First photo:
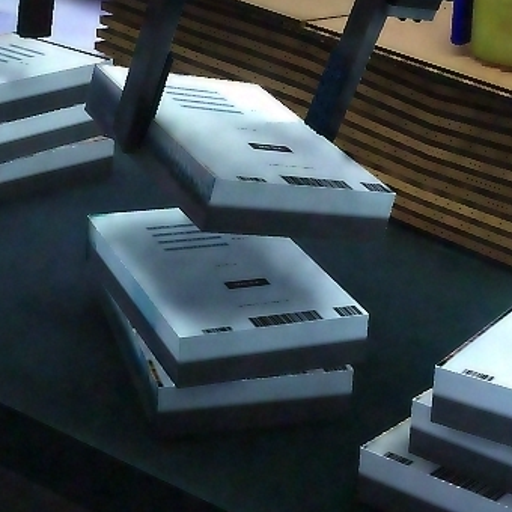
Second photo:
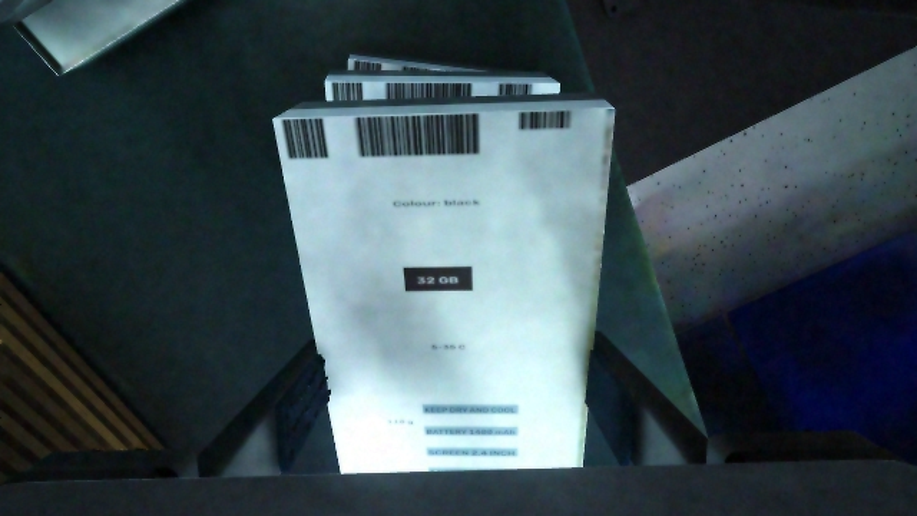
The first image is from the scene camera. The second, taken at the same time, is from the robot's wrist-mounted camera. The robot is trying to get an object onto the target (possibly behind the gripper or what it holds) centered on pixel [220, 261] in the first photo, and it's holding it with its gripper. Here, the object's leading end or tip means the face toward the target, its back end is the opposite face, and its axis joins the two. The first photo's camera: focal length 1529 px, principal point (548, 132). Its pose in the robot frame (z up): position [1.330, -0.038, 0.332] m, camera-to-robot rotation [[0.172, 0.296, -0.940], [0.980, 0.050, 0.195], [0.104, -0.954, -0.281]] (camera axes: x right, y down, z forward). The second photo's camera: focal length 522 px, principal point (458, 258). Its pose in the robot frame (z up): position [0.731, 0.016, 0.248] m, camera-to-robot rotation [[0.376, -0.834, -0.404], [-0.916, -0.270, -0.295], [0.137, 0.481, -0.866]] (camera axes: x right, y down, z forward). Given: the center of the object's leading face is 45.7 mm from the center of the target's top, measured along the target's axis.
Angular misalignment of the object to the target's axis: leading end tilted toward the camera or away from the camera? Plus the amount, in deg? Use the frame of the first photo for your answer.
Toward, 1°

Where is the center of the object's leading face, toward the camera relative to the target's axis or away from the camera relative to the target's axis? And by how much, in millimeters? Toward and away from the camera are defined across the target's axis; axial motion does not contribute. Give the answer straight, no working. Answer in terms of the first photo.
Toward, 3 mm

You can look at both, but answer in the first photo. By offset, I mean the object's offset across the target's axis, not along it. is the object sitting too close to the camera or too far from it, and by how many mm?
too close to the camera, 3 mm

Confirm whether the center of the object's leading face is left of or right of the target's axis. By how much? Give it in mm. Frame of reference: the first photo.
Right, 1 mm

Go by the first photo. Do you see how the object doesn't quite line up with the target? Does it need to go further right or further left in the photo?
It needs to go further left.

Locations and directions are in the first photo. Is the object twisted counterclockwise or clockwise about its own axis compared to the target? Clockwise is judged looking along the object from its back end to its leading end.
Counterclockwise

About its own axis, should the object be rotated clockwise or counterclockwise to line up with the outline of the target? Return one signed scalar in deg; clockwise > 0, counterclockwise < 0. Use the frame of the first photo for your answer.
4

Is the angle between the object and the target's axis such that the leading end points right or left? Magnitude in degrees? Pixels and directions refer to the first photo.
Left, 11°

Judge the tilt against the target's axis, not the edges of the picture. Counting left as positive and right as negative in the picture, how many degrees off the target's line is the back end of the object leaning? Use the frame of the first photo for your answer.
-11°
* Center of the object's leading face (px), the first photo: (226, 173)
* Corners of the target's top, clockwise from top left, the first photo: (85, 215), (252, 201), (370, 313), (179, 337)
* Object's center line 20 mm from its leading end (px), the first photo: (236, 133)
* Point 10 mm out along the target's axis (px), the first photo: (221, 242)
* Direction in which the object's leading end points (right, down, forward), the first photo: [-0.28, 0.93, 0.22]
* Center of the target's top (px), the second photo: (442, 263)
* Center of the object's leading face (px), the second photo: (457, 316)
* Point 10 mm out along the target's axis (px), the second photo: (445, 274)
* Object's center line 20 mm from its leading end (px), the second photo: (454, 350)
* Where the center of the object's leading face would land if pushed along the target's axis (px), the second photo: (443, 256)
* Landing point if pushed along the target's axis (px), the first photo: (222, 264)

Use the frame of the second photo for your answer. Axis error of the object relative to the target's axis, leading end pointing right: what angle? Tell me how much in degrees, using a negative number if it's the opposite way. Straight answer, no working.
10

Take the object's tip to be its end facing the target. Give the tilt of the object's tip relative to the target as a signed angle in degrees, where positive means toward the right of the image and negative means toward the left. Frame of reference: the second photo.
+10°
